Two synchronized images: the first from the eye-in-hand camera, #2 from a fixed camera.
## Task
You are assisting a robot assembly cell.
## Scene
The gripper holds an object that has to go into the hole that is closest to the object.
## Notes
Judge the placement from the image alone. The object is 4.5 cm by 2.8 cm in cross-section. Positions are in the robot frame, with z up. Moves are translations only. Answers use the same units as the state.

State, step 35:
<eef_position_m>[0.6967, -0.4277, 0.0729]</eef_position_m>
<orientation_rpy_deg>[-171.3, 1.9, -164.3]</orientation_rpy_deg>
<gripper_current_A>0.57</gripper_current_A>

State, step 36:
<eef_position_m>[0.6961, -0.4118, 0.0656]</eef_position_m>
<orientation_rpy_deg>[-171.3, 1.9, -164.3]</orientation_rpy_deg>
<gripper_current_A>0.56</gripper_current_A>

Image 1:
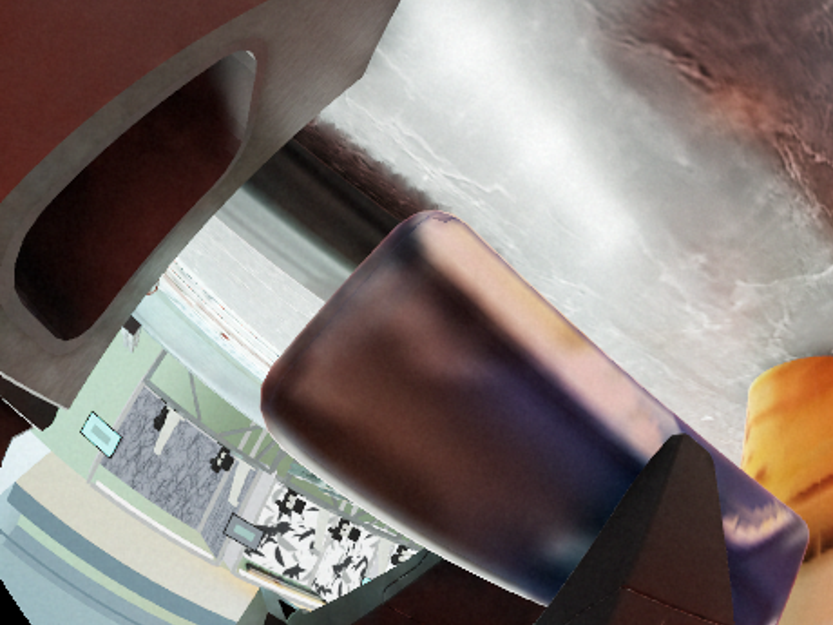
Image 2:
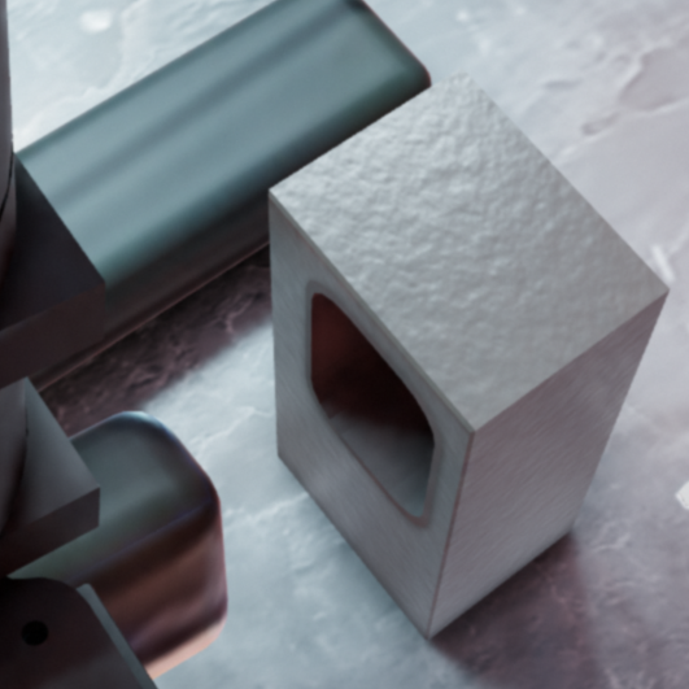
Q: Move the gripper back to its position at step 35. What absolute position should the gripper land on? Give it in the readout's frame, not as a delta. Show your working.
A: Now at [0.6961, -0.4118, 0.0656]
Move by [0.0006, -0.0159, 0.0073]
x: 0.6961 + 0.0006 = 0.6967
y: -0.4118 - 0.0159 = -0.4277
z: 0.0656 + 0.0073 = 0.0729
Final answer: [0.6967, -0.4277, 0.0729]
